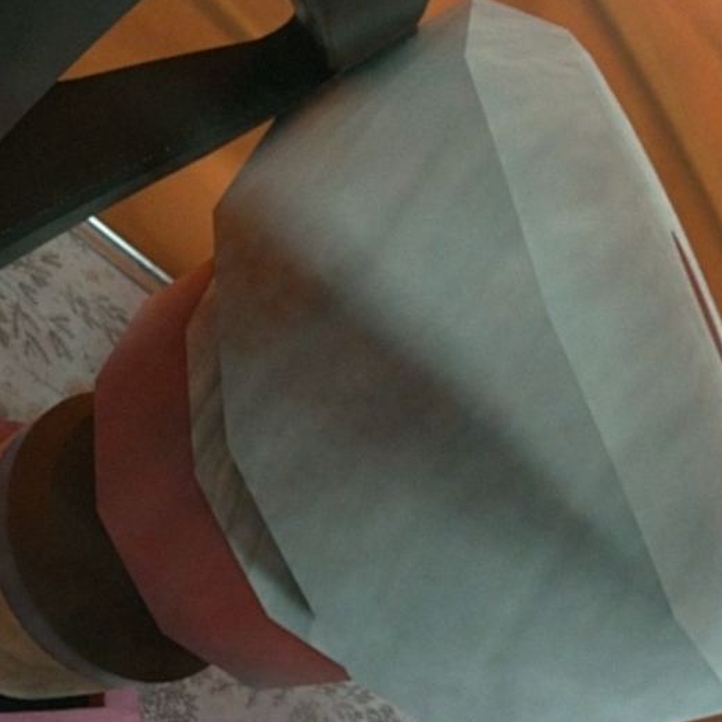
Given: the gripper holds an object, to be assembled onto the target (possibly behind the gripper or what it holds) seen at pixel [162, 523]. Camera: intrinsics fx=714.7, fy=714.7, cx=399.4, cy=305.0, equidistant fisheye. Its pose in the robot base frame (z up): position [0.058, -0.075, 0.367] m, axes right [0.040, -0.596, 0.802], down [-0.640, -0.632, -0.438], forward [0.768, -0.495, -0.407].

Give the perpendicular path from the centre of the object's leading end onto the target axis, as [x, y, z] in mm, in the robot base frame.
[-3.7, 3.2, 0.0]
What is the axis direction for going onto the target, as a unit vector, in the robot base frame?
[0.00, 0.00, -1.00]
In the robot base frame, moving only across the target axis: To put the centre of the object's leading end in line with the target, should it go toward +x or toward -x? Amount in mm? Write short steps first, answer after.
Move toward the bottom of the picture ≈ 0.1 mm, along [-0.67, -0.74, 0.00]
Move away from the viewer ≈ -4.9 mm, along [0.74, -0.67, 0.00]
x: 0.1 × -0.67 + -4.9 × 0.74 = -3.7 mm
Answer: -x, 3.7 mm
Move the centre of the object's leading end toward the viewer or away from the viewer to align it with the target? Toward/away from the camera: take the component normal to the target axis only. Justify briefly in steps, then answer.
Leading end at [266, 478], target at [162, 523]
Gap along the axis ≈ 18.0 mm
Pushed straight on, it lands at [183, 513]
Its miss has a component of 24.0 px away from the viewer
Scale that way ≈ 4.88 px/mm
Offset = 24.0 / 4.88 = 4.9 mm
Answer: toward
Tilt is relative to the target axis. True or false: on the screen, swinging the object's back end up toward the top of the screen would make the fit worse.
False
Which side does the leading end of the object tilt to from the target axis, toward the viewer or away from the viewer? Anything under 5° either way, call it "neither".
neither
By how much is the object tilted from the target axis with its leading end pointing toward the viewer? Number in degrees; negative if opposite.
-1
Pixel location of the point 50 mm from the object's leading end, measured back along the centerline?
[618, 346]
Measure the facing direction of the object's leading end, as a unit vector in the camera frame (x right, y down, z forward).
[-0.82, 0.38, 0.42]
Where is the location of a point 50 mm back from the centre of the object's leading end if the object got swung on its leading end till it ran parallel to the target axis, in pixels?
[608, 320]
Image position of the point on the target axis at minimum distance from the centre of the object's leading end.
[245, 488]
